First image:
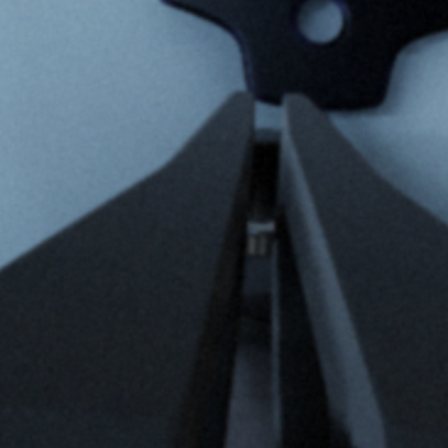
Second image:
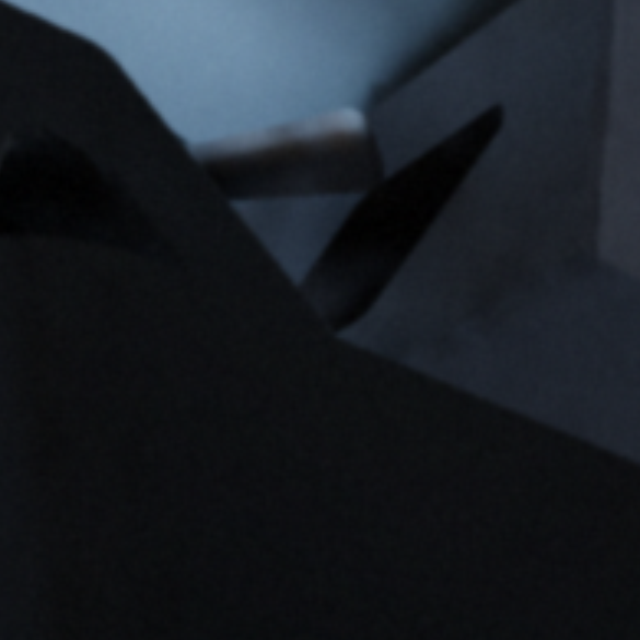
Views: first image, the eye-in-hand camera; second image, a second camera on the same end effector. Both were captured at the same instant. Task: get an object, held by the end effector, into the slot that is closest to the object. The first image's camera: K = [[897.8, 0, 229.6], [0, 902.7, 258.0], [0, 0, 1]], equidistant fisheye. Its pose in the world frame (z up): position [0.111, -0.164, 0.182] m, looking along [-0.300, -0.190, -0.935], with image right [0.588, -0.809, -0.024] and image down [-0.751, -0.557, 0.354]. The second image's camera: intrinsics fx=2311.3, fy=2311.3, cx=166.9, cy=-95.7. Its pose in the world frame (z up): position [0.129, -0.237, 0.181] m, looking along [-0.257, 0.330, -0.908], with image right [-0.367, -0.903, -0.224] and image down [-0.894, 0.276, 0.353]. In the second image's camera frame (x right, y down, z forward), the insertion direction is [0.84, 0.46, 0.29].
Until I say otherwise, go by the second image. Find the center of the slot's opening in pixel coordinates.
[363, 254]
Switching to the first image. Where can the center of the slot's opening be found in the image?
[299, 310]
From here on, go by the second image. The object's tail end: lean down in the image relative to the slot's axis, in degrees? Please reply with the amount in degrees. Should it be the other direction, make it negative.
-2
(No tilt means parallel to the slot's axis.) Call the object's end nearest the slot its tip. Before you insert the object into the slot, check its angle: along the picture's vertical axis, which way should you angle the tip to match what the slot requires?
Up
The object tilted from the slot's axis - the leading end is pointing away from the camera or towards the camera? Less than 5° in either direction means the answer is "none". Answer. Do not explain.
none
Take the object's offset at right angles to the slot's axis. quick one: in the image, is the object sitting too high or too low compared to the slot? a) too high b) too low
b
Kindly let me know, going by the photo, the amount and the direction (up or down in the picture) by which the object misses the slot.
Down, 3.1 mm
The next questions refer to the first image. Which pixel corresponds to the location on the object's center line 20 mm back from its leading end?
[264, 161]
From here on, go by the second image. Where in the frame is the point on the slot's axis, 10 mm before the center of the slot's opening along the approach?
[213, 176]
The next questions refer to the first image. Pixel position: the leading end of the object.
[255, 286]
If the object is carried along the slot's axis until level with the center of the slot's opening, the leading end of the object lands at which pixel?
[254, 290]
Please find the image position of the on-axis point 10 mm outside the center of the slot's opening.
[305, 253]
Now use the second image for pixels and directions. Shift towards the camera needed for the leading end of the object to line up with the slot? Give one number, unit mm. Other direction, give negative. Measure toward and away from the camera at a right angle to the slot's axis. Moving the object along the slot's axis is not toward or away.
6.7
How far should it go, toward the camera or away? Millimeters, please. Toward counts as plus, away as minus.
+6.7 mm
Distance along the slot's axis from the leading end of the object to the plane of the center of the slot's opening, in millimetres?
0.7 mm
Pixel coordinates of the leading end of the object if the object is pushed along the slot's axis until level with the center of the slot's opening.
[295, 281]
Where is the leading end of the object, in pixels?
[285, 276]
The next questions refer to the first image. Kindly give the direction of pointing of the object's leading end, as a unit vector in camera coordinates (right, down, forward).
[-0.04, 0.82, 0.57]
